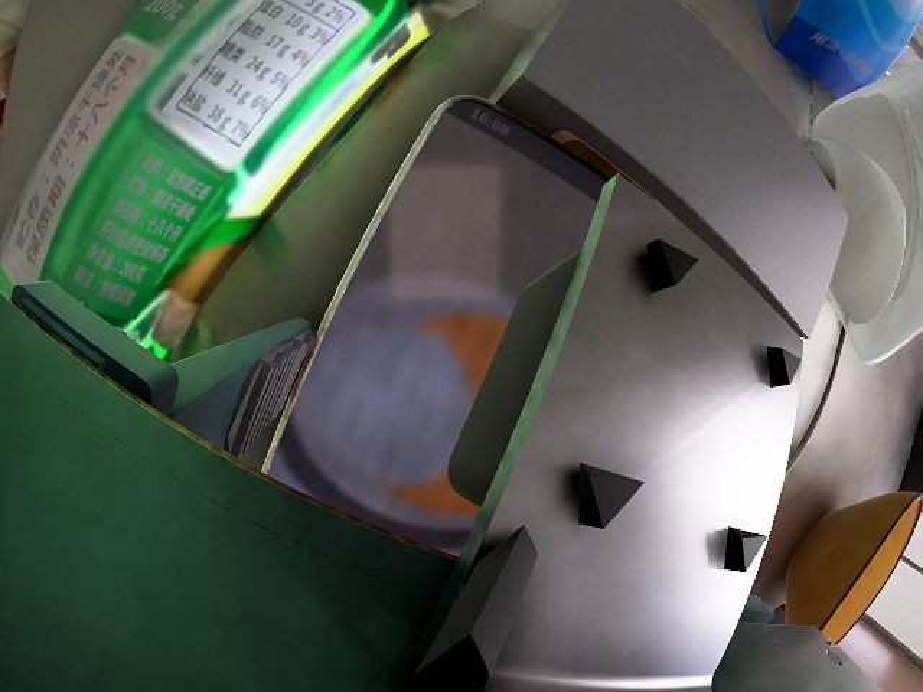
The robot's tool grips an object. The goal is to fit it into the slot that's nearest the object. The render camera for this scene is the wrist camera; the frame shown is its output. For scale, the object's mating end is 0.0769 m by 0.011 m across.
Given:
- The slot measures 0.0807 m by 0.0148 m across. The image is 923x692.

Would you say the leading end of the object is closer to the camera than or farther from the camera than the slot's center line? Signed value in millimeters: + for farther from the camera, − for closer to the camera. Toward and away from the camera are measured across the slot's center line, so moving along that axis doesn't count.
-14.3
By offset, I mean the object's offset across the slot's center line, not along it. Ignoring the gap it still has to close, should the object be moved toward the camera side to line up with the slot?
No
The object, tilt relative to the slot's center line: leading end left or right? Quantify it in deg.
2° right
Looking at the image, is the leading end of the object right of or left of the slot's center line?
Left
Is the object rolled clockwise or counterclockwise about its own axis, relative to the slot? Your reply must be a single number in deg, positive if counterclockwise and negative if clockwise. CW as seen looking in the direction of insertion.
+6
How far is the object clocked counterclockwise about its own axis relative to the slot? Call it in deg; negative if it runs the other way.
+6
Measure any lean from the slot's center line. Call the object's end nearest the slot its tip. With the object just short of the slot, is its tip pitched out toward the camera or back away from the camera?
Out toward the camera
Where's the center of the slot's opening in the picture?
(666, 224)
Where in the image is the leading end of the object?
(575, 156)
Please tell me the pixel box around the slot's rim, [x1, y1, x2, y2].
[552, 137, 752, 294]
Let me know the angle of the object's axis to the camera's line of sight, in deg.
72
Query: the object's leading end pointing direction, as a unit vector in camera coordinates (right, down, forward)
[0.49, -0.84, -0.22]
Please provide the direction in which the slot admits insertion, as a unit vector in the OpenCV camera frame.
[0.48, -0.87, -0.11]
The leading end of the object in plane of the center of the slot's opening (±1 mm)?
Yes
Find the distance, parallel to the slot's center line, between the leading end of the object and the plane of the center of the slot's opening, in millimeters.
0.4 mm
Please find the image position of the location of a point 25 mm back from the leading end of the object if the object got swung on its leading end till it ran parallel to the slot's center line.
(534, 232)
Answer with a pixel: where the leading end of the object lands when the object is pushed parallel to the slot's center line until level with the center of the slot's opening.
(576, 155)
